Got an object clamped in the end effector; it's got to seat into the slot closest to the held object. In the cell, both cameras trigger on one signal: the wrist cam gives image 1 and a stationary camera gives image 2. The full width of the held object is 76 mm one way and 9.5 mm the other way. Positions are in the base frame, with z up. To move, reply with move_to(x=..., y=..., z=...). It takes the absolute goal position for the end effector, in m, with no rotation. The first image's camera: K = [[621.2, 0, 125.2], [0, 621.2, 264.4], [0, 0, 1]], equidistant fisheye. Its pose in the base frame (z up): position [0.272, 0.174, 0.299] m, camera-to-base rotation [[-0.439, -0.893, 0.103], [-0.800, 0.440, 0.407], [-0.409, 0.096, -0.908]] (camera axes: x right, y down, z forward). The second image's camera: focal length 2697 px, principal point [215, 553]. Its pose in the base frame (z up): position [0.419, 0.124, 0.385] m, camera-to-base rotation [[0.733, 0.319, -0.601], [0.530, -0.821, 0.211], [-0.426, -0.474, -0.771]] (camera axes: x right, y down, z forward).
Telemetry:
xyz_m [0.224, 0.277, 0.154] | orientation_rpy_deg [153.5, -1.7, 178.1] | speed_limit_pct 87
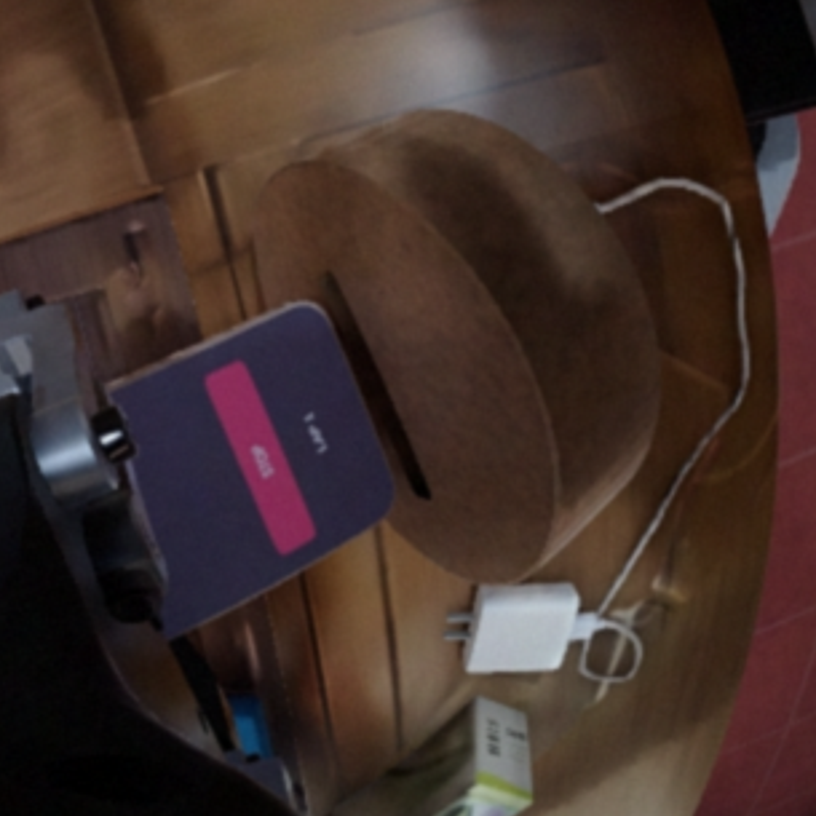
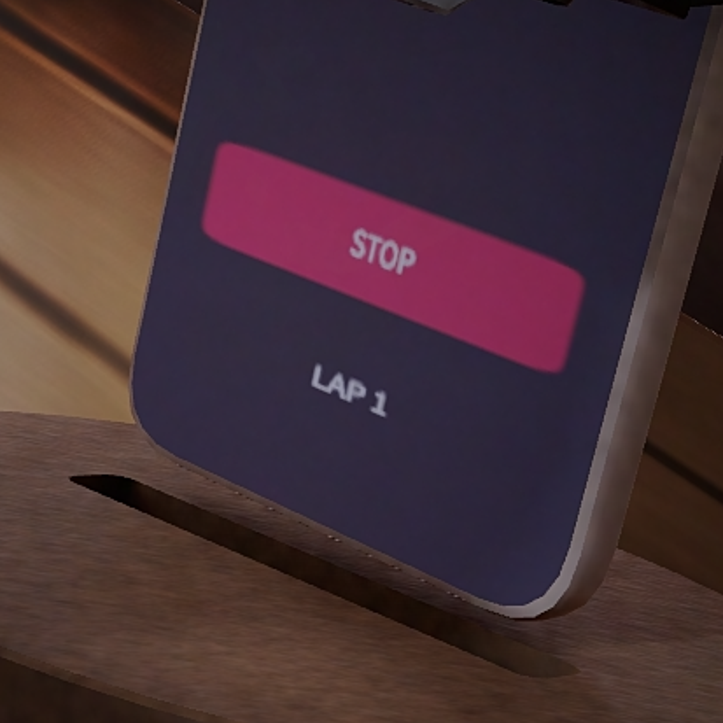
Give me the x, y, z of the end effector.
[0.224, 0.277, 0.154]

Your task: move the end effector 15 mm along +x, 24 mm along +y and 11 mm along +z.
move_to(x=0.239, y=0.301, z=0.165)
